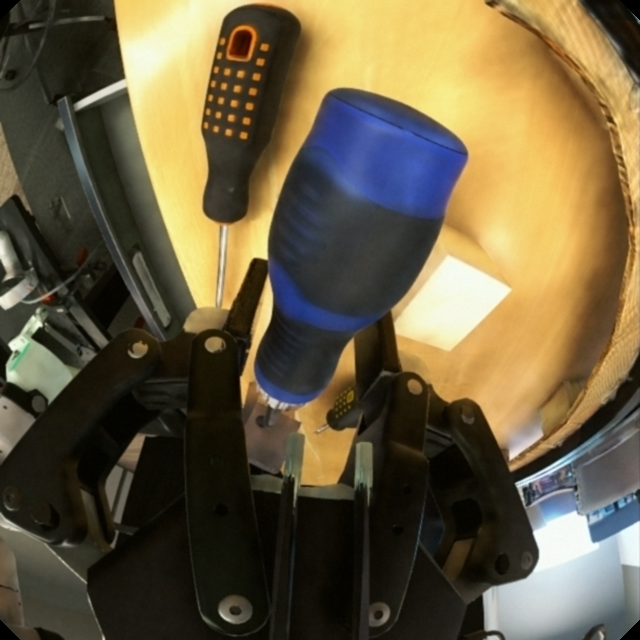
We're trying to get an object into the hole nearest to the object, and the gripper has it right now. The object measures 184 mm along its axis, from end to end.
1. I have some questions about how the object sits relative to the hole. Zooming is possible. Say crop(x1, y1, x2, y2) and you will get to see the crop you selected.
crop(210, 360, 310, 460)
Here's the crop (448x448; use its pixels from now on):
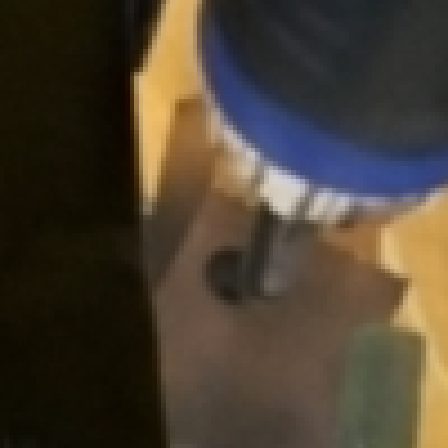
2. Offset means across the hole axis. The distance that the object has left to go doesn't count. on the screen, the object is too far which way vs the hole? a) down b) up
a
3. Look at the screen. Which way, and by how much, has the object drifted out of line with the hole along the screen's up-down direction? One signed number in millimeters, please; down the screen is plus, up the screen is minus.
+3 mm
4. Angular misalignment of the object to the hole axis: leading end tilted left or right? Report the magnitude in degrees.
3° left
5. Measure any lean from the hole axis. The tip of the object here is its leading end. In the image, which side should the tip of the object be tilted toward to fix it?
Right
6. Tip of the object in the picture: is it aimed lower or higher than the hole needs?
lower
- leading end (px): (266, 276)
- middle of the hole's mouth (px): (232, 275)
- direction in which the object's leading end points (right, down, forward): [-0.28, 0.60, 0.75]
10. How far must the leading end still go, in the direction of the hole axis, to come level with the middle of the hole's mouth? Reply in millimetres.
Unclear from nearly end-on: probably 13 to 36 mm. A look from the side would settle it.
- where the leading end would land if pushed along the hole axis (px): (257, 298)
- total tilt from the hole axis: 7°
